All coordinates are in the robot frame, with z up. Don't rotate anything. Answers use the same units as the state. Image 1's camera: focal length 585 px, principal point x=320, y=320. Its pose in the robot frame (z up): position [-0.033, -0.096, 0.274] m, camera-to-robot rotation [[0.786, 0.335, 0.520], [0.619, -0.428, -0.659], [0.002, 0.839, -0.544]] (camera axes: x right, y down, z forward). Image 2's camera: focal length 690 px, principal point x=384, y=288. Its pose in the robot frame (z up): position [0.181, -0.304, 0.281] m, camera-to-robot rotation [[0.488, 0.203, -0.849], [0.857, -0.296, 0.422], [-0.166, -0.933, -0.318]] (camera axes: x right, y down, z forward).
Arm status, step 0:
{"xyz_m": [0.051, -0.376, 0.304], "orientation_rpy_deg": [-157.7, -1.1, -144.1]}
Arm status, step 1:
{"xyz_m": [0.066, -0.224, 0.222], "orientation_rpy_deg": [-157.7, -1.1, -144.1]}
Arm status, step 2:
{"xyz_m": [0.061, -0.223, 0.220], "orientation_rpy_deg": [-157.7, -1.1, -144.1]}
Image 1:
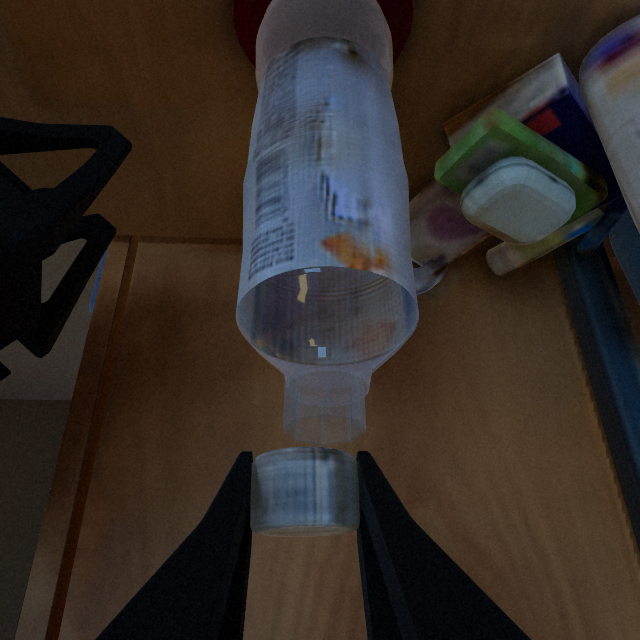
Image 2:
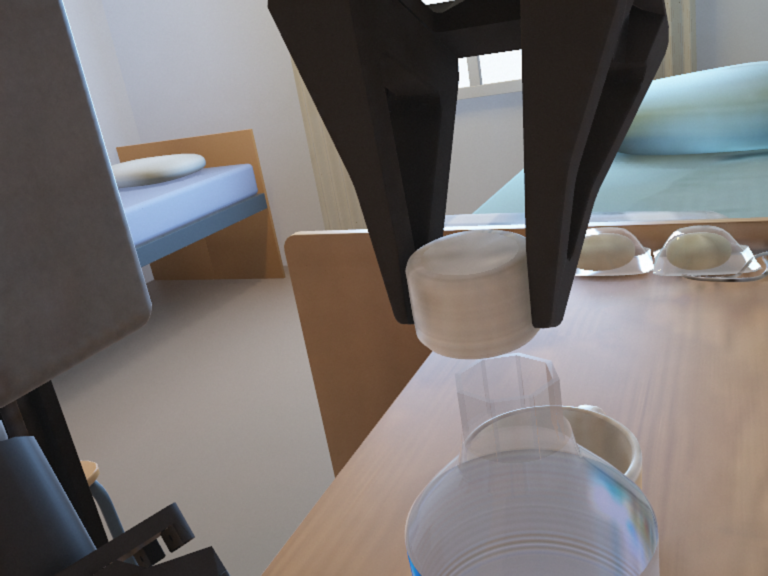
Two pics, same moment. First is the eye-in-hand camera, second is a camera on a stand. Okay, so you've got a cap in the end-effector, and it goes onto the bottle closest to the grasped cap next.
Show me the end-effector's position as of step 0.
[0.051, -0.376, 0.304]
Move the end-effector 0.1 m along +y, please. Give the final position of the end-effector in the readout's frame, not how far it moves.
[0.061, -0.123, 0.220]
